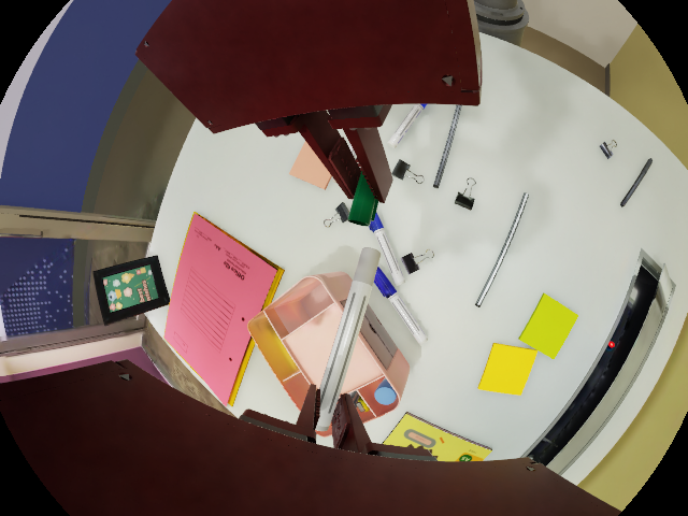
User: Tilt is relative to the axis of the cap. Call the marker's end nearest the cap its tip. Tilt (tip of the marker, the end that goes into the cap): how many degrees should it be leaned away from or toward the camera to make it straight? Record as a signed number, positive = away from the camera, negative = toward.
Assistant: -15°

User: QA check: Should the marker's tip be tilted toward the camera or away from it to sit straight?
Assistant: The tip should be tilted 15° toward the camera.

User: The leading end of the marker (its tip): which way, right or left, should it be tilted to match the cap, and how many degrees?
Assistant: Left, 2°

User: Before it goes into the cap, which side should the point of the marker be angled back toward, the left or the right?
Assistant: It should be angled back toward the left.

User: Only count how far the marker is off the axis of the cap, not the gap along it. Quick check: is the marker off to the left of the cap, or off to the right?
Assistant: It's off to the right.
